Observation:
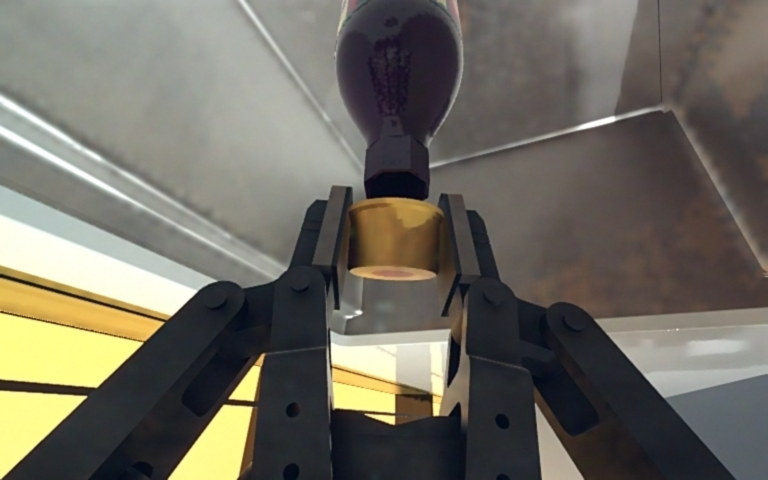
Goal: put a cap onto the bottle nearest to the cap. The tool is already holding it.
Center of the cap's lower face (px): x=395, y=216
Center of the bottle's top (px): x=396, y=190
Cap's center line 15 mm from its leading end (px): x=393, y=259
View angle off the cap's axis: 71.0°
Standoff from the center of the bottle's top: 15.5 mm
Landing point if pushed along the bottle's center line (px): x=395, y=180
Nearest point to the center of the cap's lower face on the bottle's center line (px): x=396, y=225

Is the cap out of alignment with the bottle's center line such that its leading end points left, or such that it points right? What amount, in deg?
Right, 1.4°

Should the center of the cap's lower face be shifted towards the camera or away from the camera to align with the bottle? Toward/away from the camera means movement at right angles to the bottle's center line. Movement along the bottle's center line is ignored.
Away

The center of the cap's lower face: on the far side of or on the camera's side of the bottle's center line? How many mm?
Camera's side, 5.9 mm

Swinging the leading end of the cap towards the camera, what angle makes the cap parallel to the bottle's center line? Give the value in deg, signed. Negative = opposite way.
-14.0

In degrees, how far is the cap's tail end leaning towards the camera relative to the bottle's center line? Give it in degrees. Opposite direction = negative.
-14.0
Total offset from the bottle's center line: 6.0 mm
